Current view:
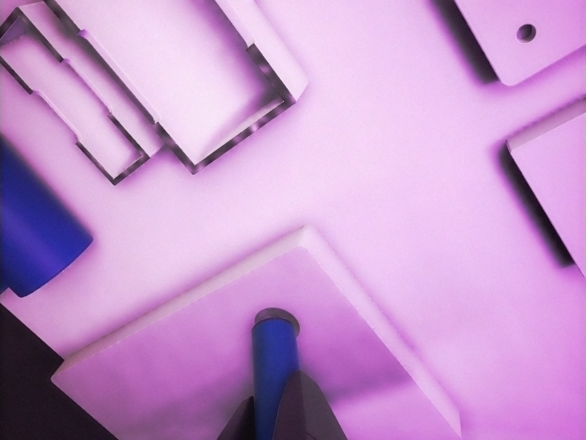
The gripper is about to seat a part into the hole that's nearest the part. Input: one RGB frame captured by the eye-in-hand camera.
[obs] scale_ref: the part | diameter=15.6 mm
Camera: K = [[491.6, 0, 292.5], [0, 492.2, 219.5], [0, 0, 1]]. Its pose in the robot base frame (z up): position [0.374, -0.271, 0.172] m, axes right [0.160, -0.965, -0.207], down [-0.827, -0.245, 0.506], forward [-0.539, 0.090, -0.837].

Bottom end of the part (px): (273, 331)
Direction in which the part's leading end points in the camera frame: [-0.10, -0.61, 0.79]
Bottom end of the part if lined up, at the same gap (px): (272, 337)

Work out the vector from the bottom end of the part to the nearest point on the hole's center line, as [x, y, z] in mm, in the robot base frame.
[-2.9, -0.4, 0.0]
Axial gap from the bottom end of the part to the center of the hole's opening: 5.9 mm
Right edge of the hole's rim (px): (298, 333)
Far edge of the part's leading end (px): (268, 345)
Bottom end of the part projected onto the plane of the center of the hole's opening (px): (277, 320)
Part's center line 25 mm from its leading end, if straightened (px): (253, 387)
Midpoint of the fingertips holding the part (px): (281, 388)
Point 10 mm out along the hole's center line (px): (270, 345)

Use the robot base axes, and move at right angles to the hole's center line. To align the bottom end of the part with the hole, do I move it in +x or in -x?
-x
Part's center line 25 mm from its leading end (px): (278, 394)

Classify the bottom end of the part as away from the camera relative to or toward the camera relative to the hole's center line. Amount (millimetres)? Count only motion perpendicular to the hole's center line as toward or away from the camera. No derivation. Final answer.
Toward, 2.8 mm
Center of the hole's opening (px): (276, 325)
